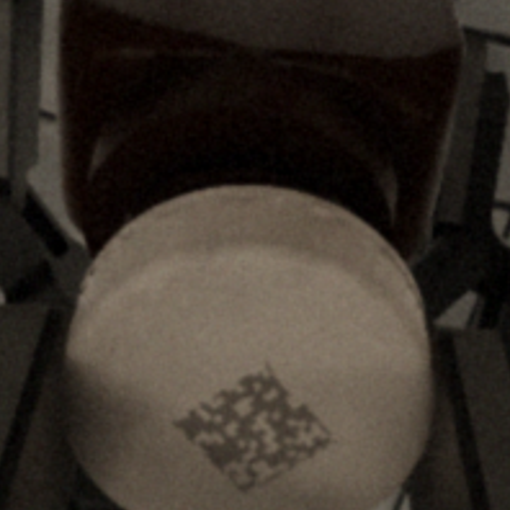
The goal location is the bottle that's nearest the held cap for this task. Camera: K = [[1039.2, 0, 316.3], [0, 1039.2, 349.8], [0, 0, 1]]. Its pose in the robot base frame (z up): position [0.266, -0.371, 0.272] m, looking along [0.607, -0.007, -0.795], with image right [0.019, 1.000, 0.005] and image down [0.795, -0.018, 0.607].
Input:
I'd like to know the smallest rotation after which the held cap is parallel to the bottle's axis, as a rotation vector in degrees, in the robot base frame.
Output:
[1, 4, 0]

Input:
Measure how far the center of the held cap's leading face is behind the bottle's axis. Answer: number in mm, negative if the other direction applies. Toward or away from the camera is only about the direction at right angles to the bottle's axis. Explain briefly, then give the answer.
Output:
Leading end at [251, 345], bottle at [239, 280]
Gap along the axis ≈ 23.3 mm
Pushed straight on, it lands at [259, 235]
Its miss has a component of 46.3 px toward the viewer
Scale that way ≈ 6.51 px/mm
Offset = 46.3 / 6.51 = 7.1 mm
Final answer: -7.1

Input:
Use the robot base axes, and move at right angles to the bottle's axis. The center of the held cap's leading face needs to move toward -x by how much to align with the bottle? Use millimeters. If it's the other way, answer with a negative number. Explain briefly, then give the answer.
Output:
Move to the right ≈ -2.2 mm, along [0.13, 0.99, 0.00]
Move away from the viewer ≈ 7.1 mm, along [0.99, -0.13, 0.00]
x: -2.2 × 0.13 + 7.1 × 0.99 = 6.7 mm
Final answer: -6.7

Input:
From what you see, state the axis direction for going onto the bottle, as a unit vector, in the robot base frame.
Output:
[0.00, 0.00, -1.00]

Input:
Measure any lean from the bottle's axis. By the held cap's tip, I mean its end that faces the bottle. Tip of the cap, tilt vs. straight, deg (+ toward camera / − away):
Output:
-4°

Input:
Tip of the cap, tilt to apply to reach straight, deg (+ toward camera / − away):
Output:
4°

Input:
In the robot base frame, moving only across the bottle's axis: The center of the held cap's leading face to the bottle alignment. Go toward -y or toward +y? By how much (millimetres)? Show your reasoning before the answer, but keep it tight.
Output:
Move to the right ≈ -2.2 mm, along [0.13, 0.99, 0.00]
Move away from the viewer ≈ 7.1 mm, along [0.99, -0.13, 0.00]
y: -2.2 × 0.99 + 7.1 × -0.13 = -3.1 mm
Final answer: 3.1 mm -y
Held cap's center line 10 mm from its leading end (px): [248, 399]
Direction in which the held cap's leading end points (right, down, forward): [-0.02, -0.55, 0.83]
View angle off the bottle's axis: 34 deg
